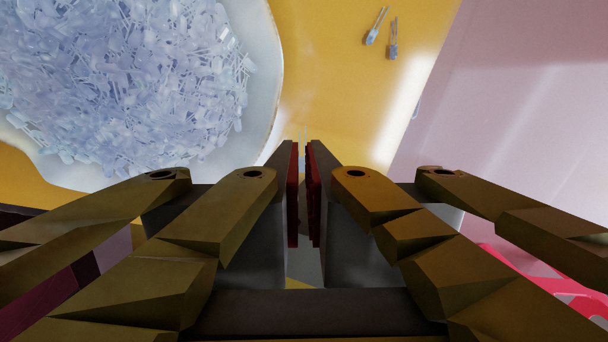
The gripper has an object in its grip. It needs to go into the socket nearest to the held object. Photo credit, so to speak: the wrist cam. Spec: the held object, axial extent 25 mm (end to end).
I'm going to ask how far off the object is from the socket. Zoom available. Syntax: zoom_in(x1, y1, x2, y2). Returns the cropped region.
zoom_in(200, 110, 370, 280)
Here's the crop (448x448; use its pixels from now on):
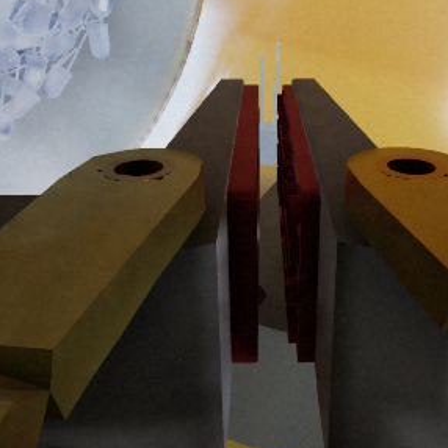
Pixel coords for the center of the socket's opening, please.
(246, 295)
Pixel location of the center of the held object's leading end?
(266, 164)
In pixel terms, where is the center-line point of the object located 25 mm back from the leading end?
(270, 43)
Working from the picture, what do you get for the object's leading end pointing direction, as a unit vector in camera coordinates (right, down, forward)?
[-0.03, 0.92, 0.40]
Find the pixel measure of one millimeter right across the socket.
4.5
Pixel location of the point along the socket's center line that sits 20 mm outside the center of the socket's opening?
(246, 215)
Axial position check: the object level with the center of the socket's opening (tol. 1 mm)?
No
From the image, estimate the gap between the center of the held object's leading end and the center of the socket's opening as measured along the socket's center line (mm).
29.5 mm
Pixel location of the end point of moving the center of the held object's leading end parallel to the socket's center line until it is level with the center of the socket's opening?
(264, 282)
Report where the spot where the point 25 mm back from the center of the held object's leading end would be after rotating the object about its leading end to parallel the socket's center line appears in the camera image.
(269, 43)
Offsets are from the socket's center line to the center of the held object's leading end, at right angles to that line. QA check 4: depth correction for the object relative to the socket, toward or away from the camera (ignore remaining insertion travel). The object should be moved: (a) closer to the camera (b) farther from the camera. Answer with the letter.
a
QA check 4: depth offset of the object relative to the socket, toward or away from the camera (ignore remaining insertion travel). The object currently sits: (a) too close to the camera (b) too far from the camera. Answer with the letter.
b
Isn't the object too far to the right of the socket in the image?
Yes
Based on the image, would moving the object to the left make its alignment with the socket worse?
No
